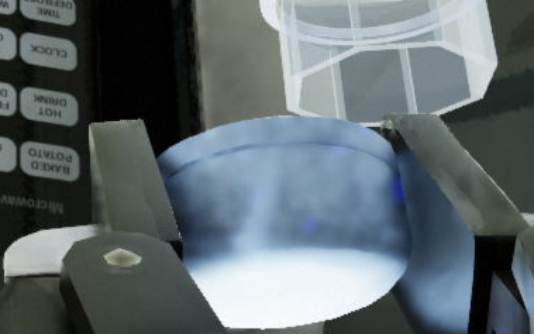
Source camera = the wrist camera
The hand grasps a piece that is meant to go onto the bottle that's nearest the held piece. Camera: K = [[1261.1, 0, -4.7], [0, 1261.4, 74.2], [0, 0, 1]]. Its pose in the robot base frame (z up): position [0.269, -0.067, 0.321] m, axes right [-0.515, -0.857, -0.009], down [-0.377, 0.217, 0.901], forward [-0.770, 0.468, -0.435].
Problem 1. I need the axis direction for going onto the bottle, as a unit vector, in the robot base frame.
[0.00, 0.00, -1.00]
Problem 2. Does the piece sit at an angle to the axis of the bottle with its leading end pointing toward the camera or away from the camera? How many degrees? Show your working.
Leading end at (265, 175)
10 mm back along its center line: (276, 246)
If it were straight, that would be at (272, 250)
The difference has a component of 2.5 px toward the camera
At about 2.49 px/mm, that's 2.5 / 2.49 = 1.0 mm
Its tail end leans asin(1.0 / 10) = 6° that way, so its leading end points away from the camera
=> away, 6°
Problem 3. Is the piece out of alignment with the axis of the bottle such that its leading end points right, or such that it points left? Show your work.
Leading end at (265, 175)
10 mm back along its center line: (276, 246)
If it were straight, that would be at (272, 250)
The difference has a component of 4.7 px right
At about 8.14 px/mm, that's 4.7 / 8.14 = 0.6 mm
Its tail end leans asin(0.6 / 10) = 3° that way, so its leading end points left
=> left
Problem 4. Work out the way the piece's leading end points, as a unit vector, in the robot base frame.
[-0.08, 0.08, -0.99]
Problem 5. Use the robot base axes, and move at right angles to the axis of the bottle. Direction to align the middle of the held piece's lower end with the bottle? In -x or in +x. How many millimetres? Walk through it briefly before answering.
Move right ≈ 16.6 mm, along [-0.26, -0.96, 0.00]
Move away from the camera ≈ 0.7 mm, along [-0.96, 0.26, 0.00]
x: 16.6 × -0.26 + 0.7 × -0.96 = -5.0 mm
=> -x, 5.0 mm
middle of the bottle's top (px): (388, 88)
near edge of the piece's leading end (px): (251, 114)
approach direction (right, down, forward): [0.01, -0.90, 0.43]
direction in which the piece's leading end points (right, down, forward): [-0.02, -0.85, 0.53]
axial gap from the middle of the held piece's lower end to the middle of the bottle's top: 10.8 mm
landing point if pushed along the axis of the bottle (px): (258, 99)
